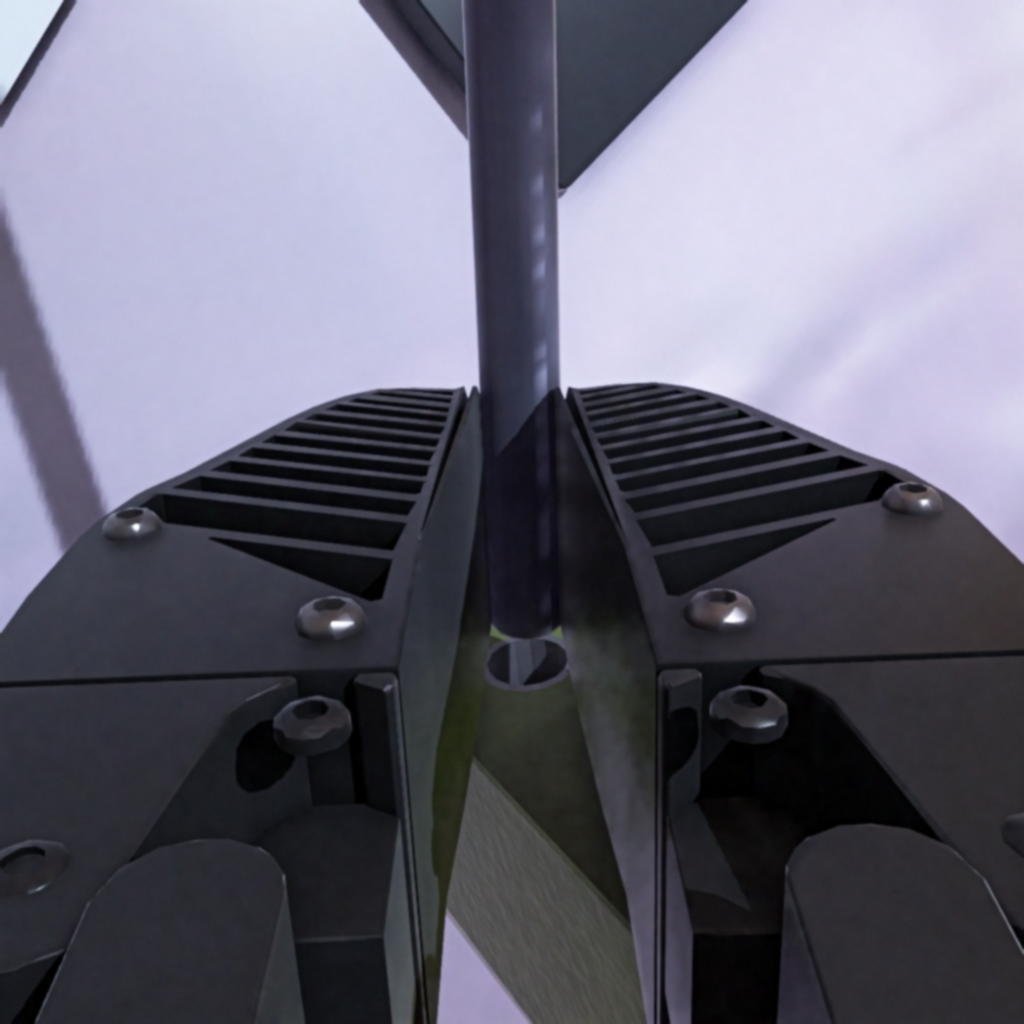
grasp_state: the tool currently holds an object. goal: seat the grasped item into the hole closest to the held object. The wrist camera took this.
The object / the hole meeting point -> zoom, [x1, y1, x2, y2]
[320, 410, 740, 830]
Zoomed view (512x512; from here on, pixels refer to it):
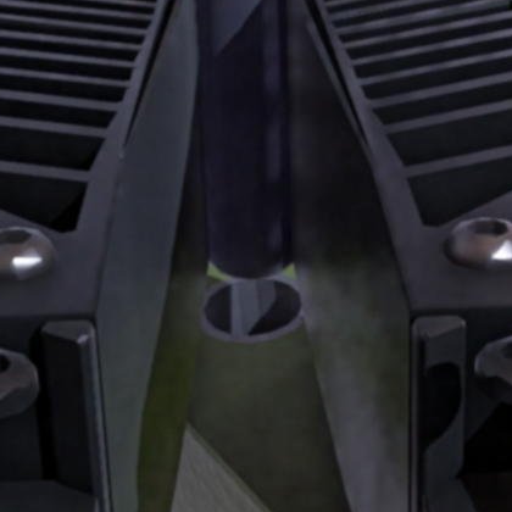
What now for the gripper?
Swing the object's back end 4.6 degrees to the left and 2.8 degrees nearer to the camera, pivoting on its leading end. Move the object 0.004 m further from the camera. Then slide it straight in.
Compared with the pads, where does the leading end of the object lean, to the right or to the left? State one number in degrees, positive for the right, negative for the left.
0.0
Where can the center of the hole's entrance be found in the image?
[253, 306]
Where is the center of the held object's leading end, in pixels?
[252, 261]
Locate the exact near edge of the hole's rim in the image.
[256, 335]
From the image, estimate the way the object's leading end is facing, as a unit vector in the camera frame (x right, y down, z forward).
[0.03, 0.91, 0.41]
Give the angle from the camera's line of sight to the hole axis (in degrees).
55.4 degrees
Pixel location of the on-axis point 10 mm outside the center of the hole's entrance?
[241, 215]
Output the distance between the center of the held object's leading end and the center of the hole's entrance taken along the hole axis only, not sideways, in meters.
0.008 m
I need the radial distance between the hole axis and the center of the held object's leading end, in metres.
0.005 m
